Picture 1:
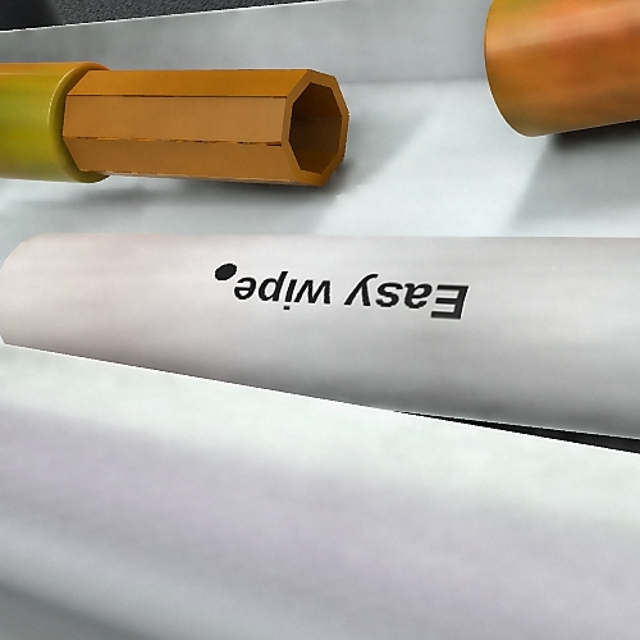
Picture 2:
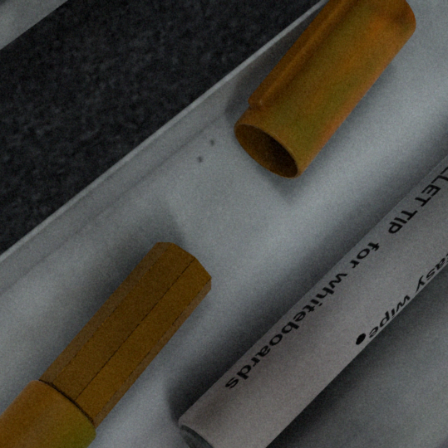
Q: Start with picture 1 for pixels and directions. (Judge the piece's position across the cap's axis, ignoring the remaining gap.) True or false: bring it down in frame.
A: False

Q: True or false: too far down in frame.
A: True

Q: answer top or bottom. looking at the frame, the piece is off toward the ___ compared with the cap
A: bottom

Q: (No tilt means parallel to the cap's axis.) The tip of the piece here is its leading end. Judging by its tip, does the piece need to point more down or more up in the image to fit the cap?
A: up

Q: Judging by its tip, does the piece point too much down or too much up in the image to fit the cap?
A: down

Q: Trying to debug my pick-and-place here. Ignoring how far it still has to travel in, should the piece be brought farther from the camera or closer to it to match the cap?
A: Farther

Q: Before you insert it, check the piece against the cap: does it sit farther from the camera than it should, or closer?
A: Closer

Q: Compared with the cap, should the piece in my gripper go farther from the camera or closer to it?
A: It should go farther from the camera.
